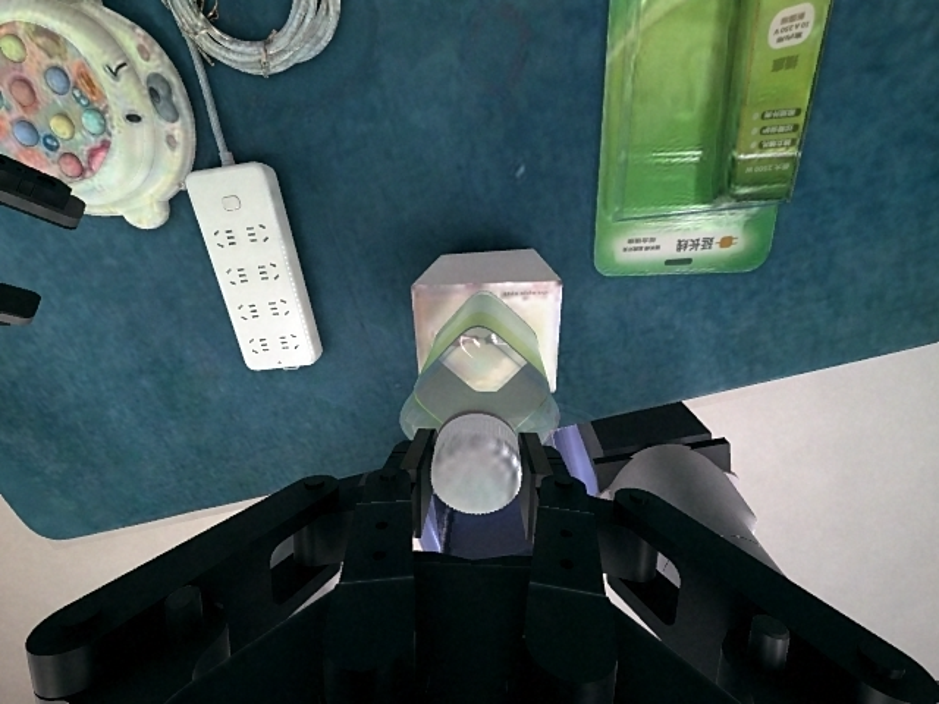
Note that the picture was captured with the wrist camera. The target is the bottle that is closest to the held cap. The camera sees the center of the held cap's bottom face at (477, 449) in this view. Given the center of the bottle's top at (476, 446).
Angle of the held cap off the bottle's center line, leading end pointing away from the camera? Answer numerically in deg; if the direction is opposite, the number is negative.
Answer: -2
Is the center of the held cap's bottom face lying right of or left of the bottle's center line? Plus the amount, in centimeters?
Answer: 0.0 cm
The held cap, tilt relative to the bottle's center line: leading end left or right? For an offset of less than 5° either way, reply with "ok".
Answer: ok
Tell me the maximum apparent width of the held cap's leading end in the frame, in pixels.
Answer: 83
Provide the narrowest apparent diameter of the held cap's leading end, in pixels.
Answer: 70
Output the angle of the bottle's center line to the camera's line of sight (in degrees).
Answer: 33
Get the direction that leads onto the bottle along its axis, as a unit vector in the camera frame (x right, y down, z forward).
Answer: [0.06, -0.34, 0.94]
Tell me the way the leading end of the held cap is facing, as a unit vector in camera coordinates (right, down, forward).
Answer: [0.04, -0.36, 0.93]
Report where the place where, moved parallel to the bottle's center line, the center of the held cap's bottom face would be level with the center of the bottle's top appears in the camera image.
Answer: (477, 445)
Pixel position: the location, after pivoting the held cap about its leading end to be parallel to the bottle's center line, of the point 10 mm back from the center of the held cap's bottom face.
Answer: (475, 465)
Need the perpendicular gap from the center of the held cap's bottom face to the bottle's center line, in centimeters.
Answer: 0.1
